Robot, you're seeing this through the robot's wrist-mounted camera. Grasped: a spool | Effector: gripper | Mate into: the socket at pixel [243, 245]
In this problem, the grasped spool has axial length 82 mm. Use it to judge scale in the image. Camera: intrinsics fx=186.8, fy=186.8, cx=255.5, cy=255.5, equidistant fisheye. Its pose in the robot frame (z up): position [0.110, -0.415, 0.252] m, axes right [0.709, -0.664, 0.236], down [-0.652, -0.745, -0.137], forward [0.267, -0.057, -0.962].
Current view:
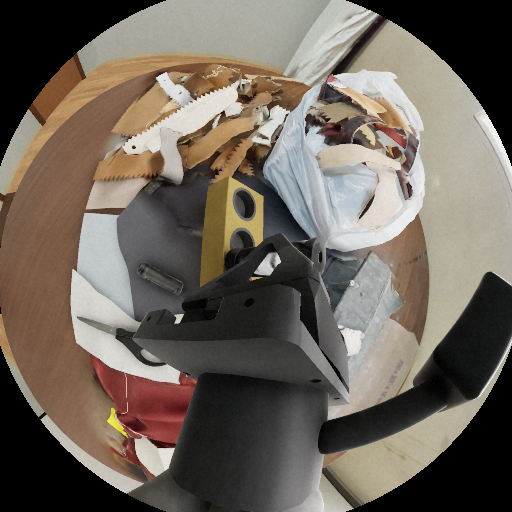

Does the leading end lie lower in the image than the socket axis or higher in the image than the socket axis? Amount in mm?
lower, 15.9 mm
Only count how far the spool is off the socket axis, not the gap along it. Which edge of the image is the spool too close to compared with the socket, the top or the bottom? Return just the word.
bottom
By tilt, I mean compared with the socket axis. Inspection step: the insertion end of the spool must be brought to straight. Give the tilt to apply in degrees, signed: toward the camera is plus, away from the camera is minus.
4°
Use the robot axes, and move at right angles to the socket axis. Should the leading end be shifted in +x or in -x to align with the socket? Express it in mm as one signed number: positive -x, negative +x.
-21.3
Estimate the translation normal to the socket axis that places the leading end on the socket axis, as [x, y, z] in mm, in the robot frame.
[21.3, 6.0, -8.7]
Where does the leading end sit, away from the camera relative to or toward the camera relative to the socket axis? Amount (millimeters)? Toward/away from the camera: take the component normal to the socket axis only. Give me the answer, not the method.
toward, 17.8 mm
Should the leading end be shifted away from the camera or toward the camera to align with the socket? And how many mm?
away, 17.8 mm
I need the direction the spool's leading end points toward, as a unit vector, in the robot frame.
[-0.39, 0.41, -0.83]
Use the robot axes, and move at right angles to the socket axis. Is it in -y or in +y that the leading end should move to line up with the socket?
+y
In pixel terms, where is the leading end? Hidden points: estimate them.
[235, 263]
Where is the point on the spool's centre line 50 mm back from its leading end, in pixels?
[280, 260]
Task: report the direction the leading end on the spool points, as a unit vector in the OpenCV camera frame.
[-0.74, 0.07, 0.67]
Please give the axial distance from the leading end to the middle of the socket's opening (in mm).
3.7 mm
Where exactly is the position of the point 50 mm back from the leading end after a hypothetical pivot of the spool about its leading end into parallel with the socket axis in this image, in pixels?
[283, 259]
